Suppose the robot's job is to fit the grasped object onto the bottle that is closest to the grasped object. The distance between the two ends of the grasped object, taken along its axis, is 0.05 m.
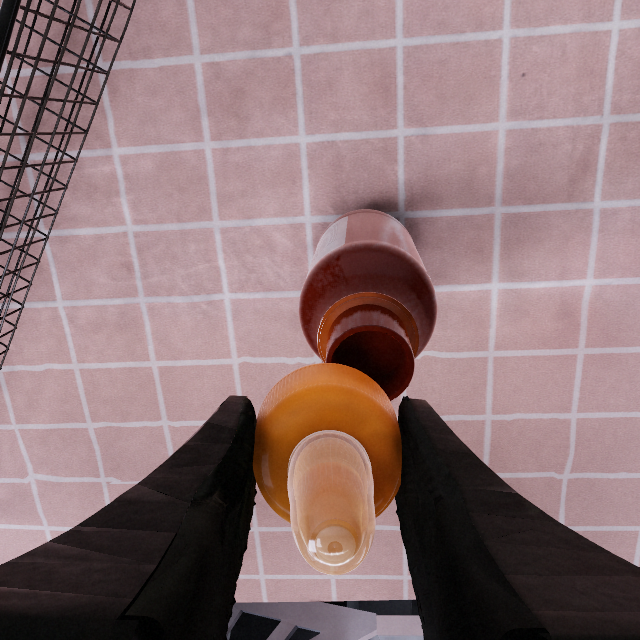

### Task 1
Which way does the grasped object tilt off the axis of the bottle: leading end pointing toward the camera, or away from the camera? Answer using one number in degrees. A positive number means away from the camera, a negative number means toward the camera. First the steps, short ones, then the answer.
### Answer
If it were straight, the grasped object would be seen about 32° from end-on
It's seen about 18° from end-on
Its tail end leans 32 - 18 = 14° toward the camera, so its leading end points away from the camera
Answer: +14
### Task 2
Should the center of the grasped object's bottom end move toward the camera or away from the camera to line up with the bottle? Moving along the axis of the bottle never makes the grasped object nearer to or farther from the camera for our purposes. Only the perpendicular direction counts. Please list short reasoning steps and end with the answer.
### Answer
Leading end at (326, 431), bottle at (369, 366)
Gap along the axis ≈ 29.6 mm
Pushed straight on, it lands at (332, 375)
Its miss has a component of 9.7 px away from the camera
Scale that way ≈ 3.26 px/mm
Offset = 9.7 / 3.26 = 3.0 mm
Answer: toward
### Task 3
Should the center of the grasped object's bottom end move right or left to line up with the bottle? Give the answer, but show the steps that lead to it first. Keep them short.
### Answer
Leading end at (326, 431), bottle at (369, 366)
Gap along the axis ≈ 29.6 mm
Pushed straight on, it lands at (332, 375)
Its miss has a component of 37.0 px left
Scale that way ≈ 3.6 px/mm
Offset = 37.0 / 3.6 = 10.3 mm
Answer: right
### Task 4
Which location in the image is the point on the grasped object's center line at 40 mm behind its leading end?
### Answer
(327, 514)
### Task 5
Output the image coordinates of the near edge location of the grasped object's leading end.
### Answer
(327, 362)
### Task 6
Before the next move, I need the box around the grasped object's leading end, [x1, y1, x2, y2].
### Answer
[256, 362, 397, 498]
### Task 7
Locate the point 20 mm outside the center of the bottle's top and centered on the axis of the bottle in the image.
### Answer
(371, 401)
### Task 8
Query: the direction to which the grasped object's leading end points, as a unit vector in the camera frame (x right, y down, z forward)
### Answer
[0.01, -0.11, 0.99]
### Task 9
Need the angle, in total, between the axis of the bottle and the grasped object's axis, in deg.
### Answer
14 degrees
